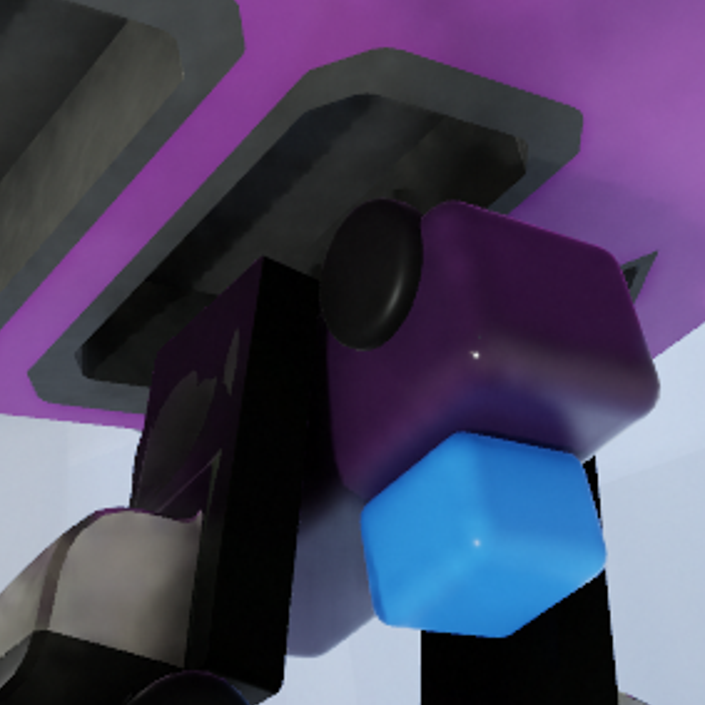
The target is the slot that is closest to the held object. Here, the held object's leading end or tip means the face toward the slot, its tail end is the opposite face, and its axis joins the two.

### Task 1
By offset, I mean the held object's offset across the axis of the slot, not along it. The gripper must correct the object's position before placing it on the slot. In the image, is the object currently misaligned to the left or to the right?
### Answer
To the right
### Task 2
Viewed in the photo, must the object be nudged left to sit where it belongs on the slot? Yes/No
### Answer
Yes
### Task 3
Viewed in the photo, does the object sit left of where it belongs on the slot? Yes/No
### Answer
No
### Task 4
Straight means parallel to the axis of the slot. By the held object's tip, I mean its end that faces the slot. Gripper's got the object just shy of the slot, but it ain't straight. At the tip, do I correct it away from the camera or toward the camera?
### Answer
Toward
